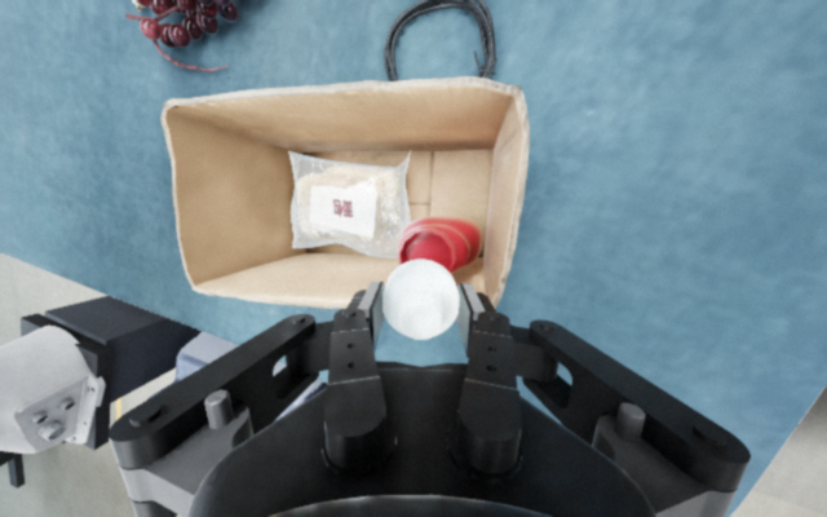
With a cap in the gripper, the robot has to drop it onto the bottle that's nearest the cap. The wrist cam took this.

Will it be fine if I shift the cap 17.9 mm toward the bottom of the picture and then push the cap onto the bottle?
No. That move goes the wrong way. Swing the cap's rear end 11° to the left and 4° toward the top of the picture, pivoting on its leading end. Shift the cap 17.9 mm toward the top of the picture. Then guide it straight on.
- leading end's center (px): [420, 293]
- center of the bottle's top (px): [425, 258]
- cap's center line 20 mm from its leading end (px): [420, 308]
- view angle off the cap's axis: 22°
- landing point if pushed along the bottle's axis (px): [425, 286]
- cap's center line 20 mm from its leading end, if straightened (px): [413, 305]
